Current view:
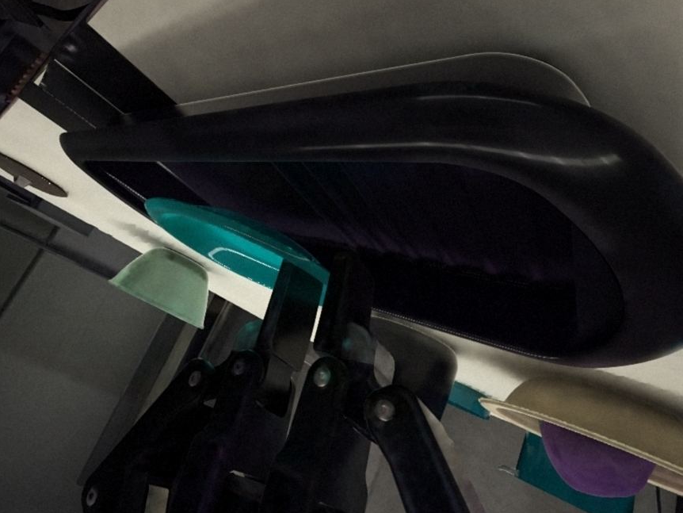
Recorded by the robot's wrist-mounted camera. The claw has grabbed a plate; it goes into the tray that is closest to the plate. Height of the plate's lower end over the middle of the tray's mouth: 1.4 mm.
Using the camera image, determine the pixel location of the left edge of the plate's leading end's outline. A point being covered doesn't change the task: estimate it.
(197, 210)
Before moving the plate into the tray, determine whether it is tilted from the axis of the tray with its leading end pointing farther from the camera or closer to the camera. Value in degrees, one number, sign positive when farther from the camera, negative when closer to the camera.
0
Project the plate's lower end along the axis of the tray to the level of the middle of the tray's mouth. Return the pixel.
(260, 237)
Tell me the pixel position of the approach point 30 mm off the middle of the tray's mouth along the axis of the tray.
(252, 308)
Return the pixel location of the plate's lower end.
(259, 240)
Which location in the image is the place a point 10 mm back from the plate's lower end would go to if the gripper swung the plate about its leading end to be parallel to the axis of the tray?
(249, 259)
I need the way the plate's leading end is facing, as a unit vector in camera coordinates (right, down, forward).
[0.42, -0.87, 0.27]
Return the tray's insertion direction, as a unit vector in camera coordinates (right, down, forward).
[0.42, -0.87, 0.26]
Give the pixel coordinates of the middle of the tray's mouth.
(282, 247)
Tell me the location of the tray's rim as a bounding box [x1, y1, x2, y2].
[63, 159, 654, 380]
